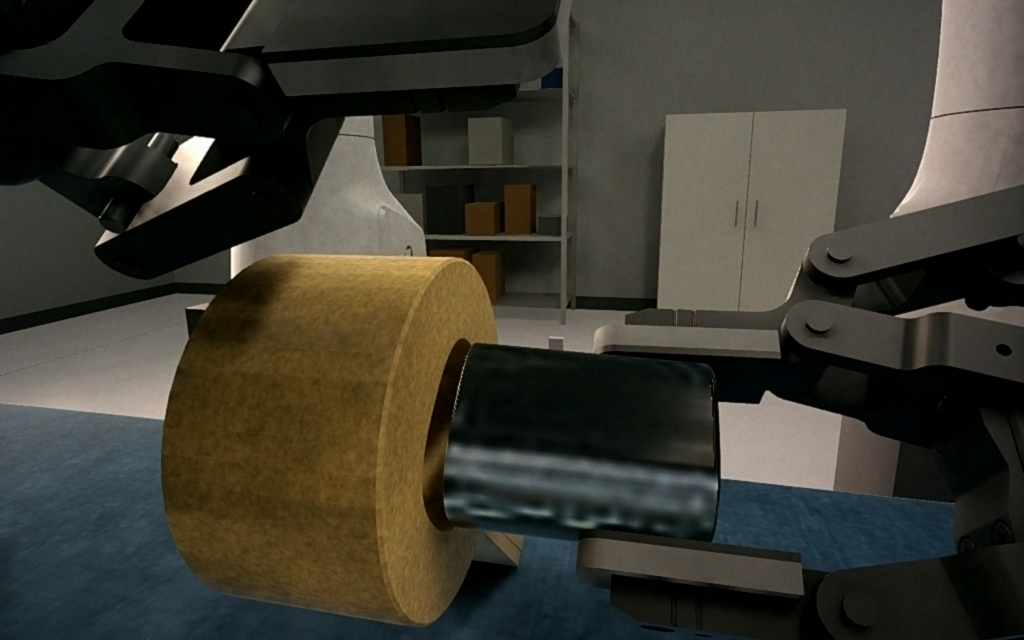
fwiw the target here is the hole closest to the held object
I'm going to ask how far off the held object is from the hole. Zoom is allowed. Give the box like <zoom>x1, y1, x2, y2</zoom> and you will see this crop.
<zoom>310, 140, 810, 640</zoom>
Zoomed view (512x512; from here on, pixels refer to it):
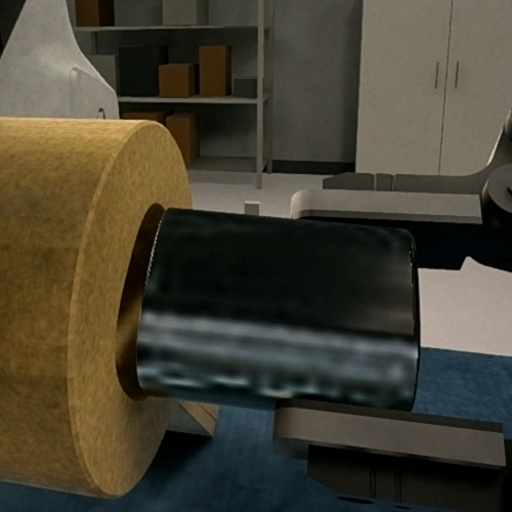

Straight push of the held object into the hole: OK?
Not yet. Swing the held object's back end 5 deg to the near side, pivoting on its leading end. Then push it straight in.

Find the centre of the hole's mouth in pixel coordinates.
(150, 300)

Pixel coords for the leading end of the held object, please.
(159, 299)

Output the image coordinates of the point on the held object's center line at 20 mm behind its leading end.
(255, 309)

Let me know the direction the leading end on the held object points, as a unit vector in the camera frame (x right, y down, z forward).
[-0.99, -0.08, 0.14]

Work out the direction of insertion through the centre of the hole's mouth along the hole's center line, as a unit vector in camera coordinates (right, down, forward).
[-0.97, -0.04, 0.23]

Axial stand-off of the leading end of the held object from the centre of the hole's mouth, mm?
1.9 mm

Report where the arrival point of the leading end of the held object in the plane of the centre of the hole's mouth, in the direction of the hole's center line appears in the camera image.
(151, 298)
